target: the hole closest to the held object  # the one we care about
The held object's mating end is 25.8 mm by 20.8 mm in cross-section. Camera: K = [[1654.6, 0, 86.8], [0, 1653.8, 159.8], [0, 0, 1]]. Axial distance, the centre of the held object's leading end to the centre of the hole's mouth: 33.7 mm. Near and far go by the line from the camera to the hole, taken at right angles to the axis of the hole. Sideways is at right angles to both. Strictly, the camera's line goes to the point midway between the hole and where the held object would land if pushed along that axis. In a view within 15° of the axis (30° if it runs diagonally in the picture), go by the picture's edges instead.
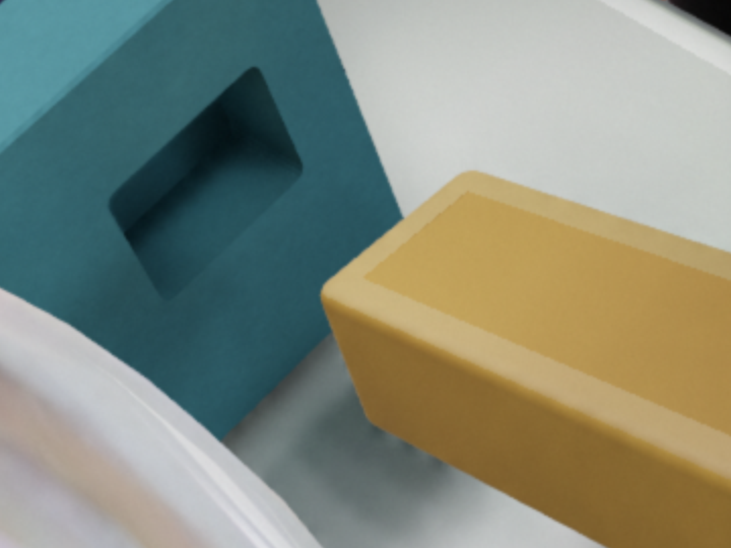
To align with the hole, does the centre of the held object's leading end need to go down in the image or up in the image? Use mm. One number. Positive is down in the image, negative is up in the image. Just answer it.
+2.0

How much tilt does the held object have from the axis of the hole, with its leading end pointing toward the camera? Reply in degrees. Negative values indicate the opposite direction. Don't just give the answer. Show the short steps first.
Leading end at [412, 292]
30 mm back along its center line: [620, 380]
If it were straight, that would be at [621, 422]
The difference has a component of 19.5 px toward the camera
At about 4.54 px/mm, that's 19.5 / 4.54 = 4.3 mm
Its back end leans asin(4.3 / 30) = 8° that way, so its leading end points away from the camera
Answer: -8

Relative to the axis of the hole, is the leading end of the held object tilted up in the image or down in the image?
down

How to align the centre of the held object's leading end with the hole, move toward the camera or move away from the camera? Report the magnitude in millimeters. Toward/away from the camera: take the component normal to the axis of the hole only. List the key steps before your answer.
Leading end at [412, 292], hole at [210, 185]
Gap along the axis ≈ 33.7 mm
Pushed straight in, it lands at [225, 177]
Its miss has a component of 8.5 px away from the camera
Scale that way ≈ 5.06 px/mm
Offset = 8.5 / 5.06 = 1.7 mm
Answer: toward, 1.7 mm

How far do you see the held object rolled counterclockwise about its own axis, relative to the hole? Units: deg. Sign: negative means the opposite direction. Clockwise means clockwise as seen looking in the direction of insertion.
-9

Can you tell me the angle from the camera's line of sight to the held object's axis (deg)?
49°

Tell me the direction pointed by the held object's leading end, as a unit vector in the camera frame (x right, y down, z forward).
[-0.55, -0.23, 0.80]
